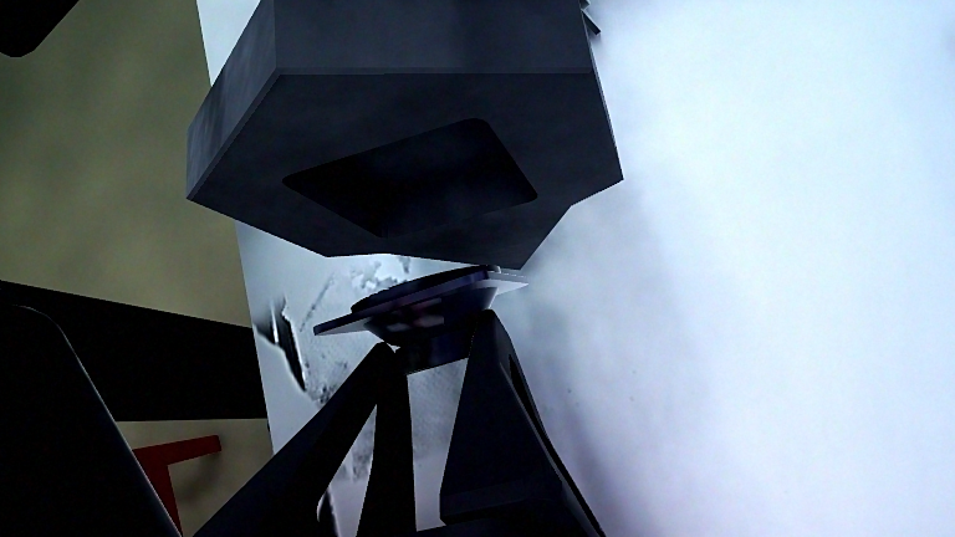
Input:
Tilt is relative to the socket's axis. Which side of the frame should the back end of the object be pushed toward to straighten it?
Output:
Left

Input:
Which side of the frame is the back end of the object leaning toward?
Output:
Right

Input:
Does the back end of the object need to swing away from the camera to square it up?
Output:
No

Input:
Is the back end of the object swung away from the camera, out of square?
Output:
Yes

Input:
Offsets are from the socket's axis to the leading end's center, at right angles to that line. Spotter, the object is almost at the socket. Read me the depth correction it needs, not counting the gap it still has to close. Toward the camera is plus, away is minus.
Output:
+26.8 mm

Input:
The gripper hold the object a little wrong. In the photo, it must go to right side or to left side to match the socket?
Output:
Right side

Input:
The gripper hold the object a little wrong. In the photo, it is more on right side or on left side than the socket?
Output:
Left side

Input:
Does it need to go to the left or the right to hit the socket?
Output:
right
